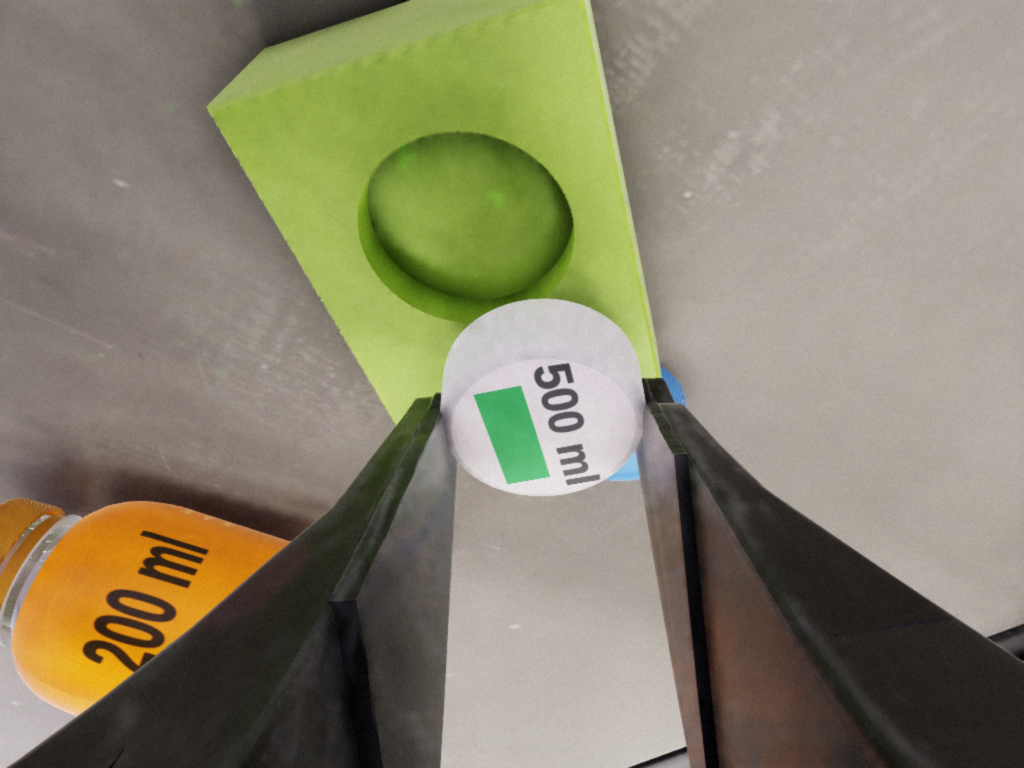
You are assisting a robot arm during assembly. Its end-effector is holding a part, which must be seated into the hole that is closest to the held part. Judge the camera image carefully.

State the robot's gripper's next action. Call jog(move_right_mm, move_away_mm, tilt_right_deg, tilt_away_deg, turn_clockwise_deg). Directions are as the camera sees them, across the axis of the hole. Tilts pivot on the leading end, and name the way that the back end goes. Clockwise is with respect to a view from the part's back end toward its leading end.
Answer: jog(-15.1, -17.2, -3, 5, 0)
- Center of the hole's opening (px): [465, 237]
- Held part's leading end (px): [541, 381]
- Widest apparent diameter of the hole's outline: 219 px
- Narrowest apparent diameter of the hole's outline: 188 px
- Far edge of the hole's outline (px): [460, 322]
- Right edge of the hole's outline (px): [573, 250]
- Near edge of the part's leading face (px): [554, 298]
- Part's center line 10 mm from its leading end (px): [542, 422]
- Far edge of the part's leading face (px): [529, 451]
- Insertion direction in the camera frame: [0.06, -0.69, 0.72]
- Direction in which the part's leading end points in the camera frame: [0.01, -0.63, 0.78]
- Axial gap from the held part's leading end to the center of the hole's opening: 14.0 mm
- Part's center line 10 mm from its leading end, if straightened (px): [539, 425]
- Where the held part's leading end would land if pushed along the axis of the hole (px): [543, 329]
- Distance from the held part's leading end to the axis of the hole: 22.9 mm
